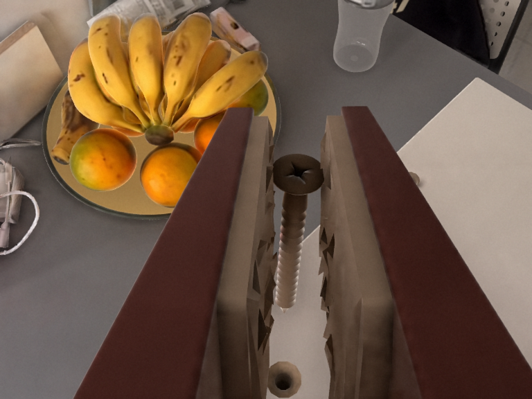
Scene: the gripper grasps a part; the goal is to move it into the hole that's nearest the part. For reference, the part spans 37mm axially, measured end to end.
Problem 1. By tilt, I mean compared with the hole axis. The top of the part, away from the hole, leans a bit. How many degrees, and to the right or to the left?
2° to the right
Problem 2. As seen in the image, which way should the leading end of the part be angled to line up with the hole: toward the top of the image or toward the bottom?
top
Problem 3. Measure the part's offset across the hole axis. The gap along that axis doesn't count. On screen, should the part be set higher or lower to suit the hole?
lower
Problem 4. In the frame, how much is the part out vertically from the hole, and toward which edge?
7.2 mm, toward the top edge
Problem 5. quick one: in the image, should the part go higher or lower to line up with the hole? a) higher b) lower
b
